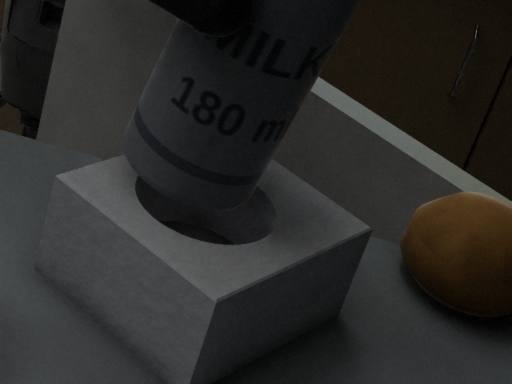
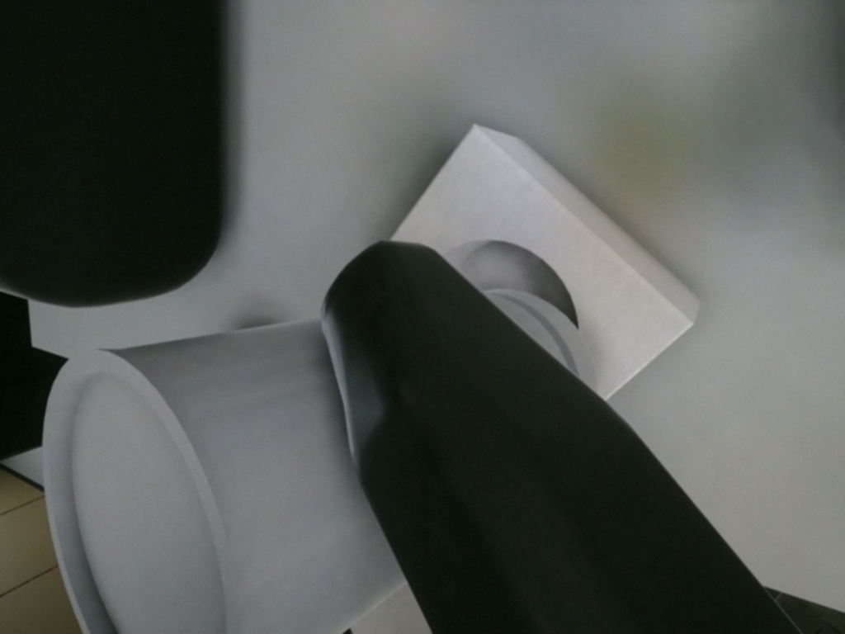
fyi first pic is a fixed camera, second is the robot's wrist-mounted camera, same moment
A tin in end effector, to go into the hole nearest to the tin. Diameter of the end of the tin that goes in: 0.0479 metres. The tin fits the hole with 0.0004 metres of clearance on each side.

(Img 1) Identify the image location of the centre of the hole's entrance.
(206, 200)

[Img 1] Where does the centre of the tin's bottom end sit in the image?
(187, 166)

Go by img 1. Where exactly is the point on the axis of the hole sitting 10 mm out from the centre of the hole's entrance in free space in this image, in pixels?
(214, 175)

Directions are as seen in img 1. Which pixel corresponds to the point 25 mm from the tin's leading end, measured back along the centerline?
(217, 107)

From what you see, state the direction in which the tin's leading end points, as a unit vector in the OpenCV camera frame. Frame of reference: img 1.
[-0.42, 0.75, 0.51]

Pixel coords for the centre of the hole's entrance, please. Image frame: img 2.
(488, 329)

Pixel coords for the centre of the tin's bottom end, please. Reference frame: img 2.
(511, 379)

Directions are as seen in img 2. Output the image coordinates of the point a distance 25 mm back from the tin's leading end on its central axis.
(458, 401)

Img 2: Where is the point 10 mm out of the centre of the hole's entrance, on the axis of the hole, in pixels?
(474, 337)

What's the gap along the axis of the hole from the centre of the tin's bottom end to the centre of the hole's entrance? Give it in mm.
4 mm

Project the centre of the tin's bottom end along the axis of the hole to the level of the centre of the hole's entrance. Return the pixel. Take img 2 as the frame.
(517, 374)

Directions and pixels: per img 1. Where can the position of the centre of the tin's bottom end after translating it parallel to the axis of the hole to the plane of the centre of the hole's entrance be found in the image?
(183, 176)

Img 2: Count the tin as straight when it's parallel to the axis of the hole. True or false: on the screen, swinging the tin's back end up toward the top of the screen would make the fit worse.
True

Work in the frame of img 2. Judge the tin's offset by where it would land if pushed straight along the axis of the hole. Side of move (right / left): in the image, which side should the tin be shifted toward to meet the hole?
Left

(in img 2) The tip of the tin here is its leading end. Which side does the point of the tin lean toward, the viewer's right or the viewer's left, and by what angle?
The viewer's right, 9°

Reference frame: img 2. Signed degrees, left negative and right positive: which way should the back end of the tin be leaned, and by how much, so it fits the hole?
+9°

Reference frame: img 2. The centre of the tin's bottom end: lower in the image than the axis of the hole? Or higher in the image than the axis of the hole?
Lower

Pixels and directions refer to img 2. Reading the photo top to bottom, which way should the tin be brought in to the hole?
Toward the top
